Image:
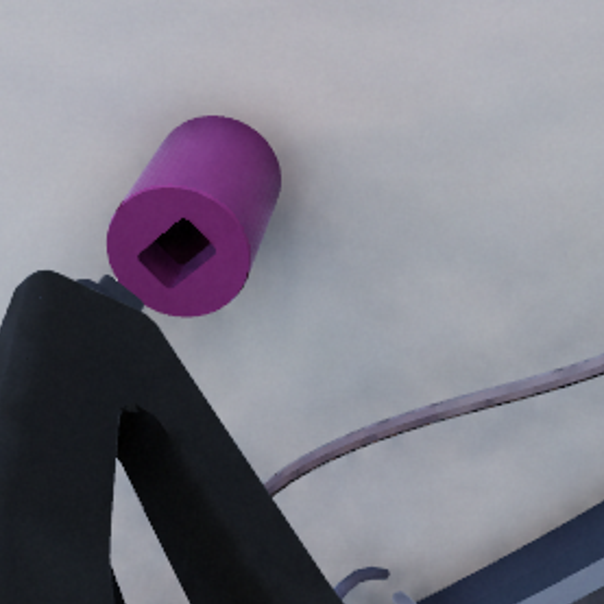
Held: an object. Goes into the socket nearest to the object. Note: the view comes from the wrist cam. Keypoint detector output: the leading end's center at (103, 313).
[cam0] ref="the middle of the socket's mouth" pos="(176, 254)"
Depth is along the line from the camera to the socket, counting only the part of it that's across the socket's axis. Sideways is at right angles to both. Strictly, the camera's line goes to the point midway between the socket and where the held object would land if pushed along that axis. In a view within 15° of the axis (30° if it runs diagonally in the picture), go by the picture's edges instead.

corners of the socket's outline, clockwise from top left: (135, 257), (183, 216), (219, 251), (169, 290)
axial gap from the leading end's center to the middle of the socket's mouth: 32.6 mm
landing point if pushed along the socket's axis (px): (178, 187)
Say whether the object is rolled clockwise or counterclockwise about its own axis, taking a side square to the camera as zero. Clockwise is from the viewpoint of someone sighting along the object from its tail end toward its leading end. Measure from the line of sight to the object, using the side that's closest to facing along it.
clockwise
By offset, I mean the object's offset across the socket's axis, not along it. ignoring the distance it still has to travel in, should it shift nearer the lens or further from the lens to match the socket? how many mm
further from the lens, 9.1 mm
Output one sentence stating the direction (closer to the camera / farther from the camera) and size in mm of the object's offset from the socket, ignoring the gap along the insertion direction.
The object is 9.1 mm closer to the camera.
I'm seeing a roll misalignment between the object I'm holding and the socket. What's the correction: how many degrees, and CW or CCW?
7° CW
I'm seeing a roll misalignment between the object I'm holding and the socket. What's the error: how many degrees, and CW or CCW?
7° CCW
